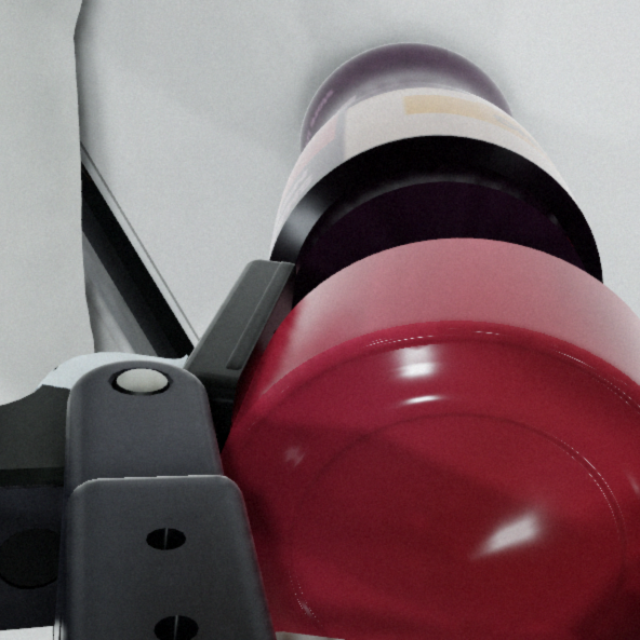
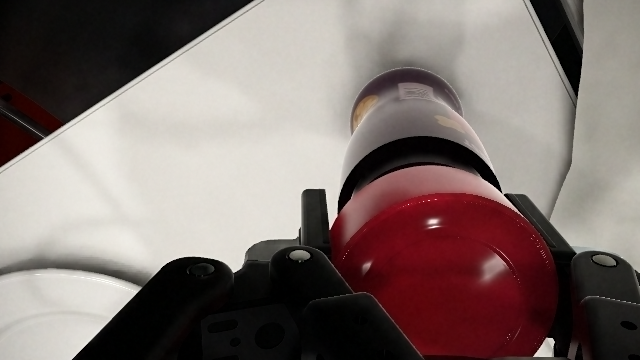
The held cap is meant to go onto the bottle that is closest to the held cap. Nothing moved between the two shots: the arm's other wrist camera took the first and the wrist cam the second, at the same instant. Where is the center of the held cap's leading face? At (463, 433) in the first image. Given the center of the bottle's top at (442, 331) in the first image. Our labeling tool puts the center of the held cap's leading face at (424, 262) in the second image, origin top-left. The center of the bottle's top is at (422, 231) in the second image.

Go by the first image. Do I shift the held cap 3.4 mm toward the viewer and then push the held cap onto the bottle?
Not yet. Tilt the held cap's tail end 7 degrees to the right and 3 degrees toward the viewer, pivoting on its leading end. Then make that move, and slide it straight on.
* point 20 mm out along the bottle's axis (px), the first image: (454, 397)
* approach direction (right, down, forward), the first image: [-0.13, -0.29, 0.95]
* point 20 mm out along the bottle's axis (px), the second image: (427, 268)
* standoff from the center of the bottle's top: 22.7 mm
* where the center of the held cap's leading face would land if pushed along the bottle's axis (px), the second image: (418, 221)
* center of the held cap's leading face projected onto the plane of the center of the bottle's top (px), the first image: (449, 353)
